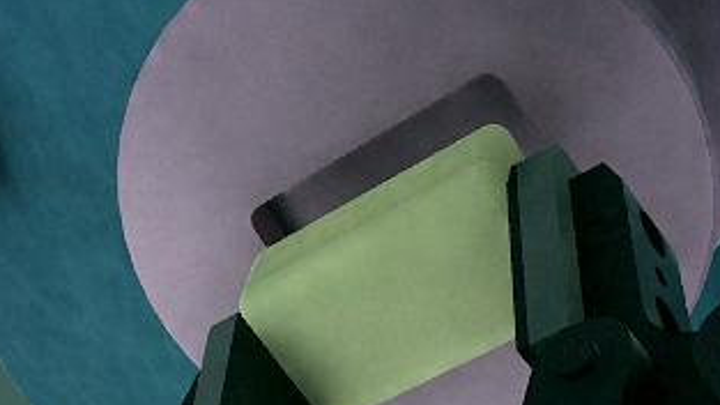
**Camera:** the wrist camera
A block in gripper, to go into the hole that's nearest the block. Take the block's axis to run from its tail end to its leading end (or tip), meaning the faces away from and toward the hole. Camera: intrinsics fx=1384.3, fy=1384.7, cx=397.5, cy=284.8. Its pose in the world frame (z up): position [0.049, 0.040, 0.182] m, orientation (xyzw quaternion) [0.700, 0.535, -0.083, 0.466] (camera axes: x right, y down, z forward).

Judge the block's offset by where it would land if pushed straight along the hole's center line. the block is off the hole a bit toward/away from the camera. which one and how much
toward, 1.8 mm
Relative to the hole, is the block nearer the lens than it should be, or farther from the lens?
Nearer
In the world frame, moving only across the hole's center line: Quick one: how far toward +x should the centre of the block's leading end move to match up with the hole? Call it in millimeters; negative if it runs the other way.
0.3
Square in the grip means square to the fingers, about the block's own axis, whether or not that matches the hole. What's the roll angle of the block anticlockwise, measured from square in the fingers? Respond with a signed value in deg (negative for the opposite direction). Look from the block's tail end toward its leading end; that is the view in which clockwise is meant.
0
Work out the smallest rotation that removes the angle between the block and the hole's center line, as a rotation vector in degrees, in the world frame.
[-3, -3, 2]
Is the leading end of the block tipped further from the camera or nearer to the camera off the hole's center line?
Nearer
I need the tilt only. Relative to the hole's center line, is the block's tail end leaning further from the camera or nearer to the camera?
Further
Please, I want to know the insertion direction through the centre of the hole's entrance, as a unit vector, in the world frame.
[0.00, -0.59, -0.81]
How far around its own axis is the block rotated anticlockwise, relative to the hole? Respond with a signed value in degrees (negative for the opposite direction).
0
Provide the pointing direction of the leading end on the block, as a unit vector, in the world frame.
[-0.06, -0.54, -0.84]
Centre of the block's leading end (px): (417, 250)
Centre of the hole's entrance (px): (411, 216)
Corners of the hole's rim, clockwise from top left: (239, 217), (492, 66), (588, 215), (339, 349)
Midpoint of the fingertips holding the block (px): (416, 303)
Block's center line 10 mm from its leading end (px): (409, 288)
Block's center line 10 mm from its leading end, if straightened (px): (410, 283)
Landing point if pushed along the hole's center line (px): (426, 208)
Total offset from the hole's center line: 2.6 mm
